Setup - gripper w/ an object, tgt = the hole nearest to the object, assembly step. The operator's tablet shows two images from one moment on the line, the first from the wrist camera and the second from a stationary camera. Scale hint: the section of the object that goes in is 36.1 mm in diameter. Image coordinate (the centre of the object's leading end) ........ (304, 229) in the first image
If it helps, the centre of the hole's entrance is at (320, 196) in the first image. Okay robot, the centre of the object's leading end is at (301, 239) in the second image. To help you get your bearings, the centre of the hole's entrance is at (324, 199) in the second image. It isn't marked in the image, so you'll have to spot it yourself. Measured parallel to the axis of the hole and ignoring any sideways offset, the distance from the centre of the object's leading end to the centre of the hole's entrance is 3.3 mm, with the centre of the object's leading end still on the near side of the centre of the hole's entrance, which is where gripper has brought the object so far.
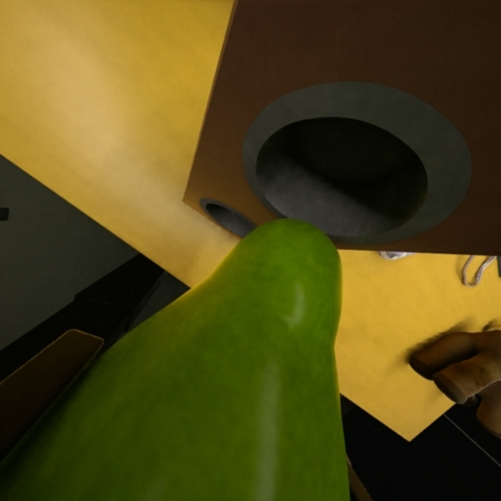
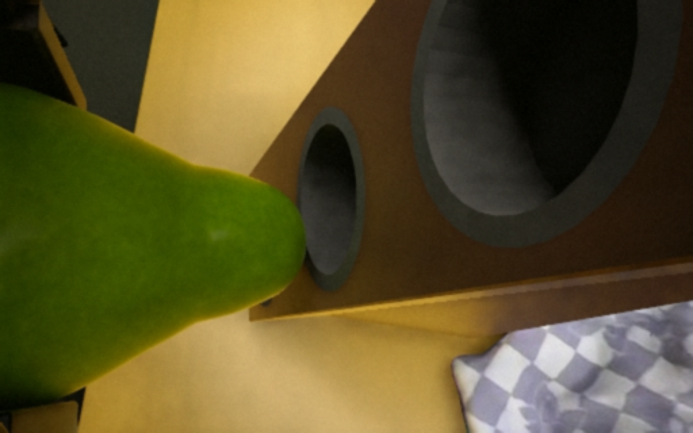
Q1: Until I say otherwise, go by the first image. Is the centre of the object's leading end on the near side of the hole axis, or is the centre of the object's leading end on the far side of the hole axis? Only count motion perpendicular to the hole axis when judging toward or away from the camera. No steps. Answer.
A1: far side

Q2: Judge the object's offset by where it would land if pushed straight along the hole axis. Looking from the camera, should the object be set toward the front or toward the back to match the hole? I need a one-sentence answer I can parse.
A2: It should be set toward the front.
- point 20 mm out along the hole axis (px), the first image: (285, 266)
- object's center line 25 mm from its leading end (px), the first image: (270, 299)
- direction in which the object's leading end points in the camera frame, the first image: [0.47, -0.86, 0.19]
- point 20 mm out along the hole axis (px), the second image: (244, 198)
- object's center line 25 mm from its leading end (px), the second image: (202, 242)
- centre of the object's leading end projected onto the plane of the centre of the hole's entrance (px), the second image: (313, 239)
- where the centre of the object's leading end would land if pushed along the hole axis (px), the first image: (308, 220)

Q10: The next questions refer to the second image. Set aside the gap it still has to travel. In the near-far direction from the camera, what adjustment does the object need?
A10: Move it nearer the camera.

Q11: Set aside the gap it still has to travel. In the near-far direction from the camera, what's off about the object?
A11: It's too far from the camera.
